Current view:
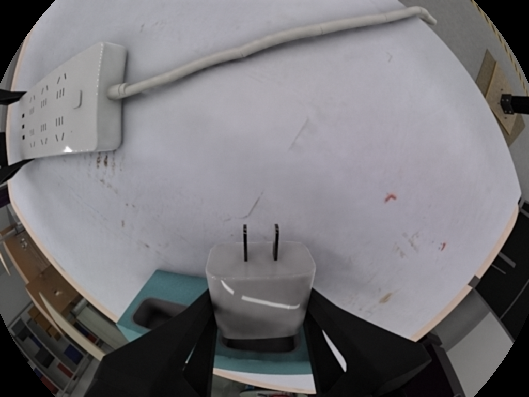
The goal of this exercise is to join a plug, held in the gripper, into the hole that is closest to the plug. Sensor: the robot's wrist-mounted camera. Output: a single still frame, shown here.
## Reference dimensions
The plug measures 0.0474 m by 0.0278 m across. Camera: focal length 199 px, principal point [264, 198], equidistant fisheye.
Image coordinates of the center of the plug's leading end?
[259, 321]

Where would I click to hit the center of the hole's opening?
[260, 332]

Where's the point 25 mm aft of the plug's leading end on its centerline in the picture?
[259, 293]

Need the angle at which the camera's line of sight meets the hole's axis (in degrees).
31.8

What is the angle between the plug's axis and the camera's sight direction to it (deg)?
35.7

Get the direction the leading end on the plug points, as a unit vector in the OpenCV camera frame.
[-0.02, 0.95, 0.32]

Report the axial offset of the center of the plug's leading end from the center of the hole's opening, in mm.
18.1

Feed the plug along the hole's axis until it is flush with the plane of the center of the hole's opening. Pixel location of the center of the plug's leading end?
[260, 336]

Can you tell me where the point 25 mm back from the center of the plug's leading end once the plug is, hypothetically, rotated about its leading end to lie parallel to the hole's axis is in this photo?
[259, 293]

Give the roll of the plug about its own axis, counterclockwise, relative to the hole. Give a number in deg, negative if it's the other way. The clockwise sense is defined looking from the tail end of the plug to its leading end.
8.8

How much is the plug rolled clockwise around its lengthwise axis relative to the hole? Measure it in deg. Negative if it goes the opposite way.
-8.8

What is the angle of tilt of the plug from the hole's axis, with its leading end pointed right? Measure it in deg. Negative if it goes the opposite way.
-1.0

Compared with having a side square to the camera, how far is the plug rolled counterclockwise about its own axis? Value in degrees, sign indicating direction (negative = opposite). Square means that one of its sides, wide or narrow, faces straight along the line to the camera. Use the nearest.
4.1

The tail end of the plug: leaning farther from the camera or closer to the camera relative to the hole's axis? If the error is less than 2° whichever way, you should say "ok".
ok

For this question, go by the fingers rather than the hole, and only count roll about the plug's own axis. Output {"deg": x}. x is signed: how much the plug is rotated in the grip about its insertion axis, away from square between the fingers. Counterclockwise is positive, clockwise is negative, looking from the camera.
{"deg": 1.7}

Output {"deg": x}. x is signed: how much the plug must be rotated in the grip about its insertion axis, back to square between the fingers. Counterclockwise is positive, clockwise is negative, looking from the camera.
{"deg": -1.7}

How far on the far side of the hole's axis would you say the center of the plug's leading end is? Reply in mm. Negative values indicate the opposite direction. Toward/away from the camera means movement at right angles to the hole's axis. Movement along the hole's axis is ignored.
-2.6

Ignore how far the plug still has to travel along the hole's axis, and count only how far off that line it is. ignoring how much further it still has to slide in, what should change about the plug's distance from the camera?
make it farther
